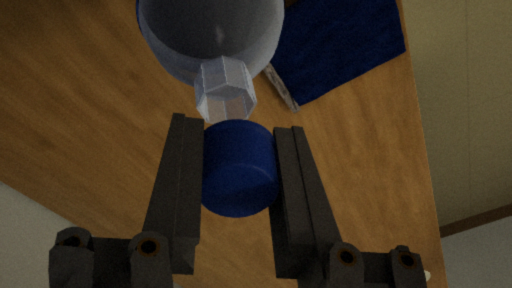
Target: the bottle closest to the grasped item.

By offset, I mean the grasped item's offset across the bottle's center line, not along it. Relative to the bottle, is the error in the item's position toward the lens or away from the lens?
Toward the lens
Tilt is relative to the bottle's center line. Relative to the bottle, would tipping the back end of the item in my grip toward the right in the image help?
Yes
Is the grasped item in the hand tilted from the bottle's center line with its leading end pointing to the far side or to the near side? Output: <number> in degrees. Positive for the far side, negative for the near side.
7.3
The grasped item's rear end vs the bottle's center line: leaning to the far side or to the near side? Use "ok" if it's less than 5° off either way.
near side
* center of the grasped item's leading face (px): (235, 151)
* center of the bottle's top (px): (227, 105)
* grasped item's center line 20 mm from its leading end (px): (237, 188)
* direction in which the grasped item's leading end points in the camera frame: [-0.07, -0.67, 0.74]
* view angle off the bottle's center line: 43.5°
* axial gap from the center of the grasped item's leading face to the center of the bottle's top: 30 mm
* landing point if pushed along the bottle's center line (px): (227, 102)
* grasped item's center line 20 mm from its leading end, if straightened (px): (242, 192)
